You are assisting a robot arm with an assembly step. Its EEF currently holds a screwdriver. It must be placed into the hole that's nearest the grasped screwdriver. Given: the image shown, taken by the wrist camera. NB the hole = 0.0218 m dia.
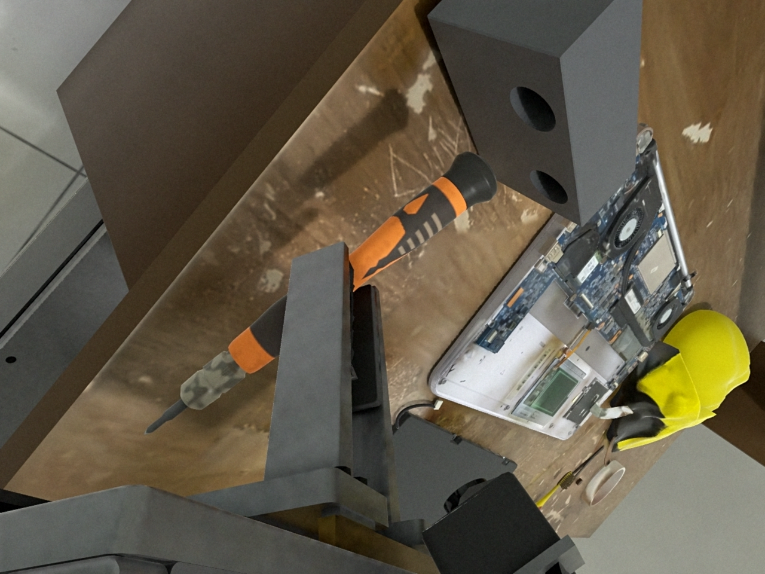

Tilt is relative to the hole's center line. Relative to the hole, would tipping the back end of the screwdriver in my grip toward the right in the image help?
Yes
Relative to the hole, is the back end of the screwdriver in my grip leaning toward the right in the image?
No
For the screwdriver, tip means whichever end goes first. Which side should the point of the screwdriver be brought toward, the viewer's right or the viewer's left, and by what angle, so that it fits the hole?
The viewer's left, 8.6°
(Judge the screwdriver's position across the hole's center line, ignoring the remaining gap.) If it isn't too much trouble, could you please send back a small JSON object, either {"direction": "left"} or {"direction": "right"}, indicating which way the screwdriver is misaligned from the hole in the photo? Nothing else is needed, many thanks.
{"direction": "right"}
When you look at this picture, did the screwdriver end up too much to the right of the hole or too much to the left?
right
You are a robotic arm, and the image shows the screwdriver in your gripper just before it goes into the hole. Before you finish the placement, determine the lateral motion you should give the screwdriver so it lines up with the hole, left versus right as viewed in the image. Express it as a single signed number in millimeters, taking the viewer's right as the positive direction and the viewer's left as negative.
-2.5 mm
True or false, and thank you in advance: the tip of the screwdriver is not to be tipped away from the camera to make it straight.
True
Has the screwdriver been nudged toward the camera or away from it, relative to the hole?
Toward it
